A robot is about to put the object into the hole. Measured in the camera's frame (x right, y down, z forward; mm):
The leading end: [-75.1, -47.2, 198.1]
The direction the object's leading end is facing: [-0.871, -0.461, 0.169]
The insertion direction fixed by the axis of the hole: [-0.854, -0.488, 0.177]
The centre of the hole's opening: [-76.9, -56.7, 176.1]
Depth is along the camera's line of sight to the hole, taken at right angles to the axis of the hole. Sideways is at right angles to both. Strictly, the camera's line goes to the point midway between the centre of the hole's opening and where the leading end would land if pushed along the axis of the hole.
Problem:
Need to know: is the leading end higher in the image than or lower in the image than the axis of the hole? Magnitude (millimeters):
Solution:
lower, 8.3 mm
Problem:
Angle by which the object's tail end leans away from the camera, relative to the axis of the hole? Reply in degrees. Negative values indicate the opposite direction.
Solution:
1
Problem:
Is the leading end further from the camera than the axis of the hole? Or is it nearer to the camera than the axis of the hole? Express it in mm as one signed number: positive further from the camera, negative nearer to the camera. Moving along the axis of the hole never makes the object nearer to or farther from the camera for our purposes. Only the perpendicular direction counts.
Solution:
22.4
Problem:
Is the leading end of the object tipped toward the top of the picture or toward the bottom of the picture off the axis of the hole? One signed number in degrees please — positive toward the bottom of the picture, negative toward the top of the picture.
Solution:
2
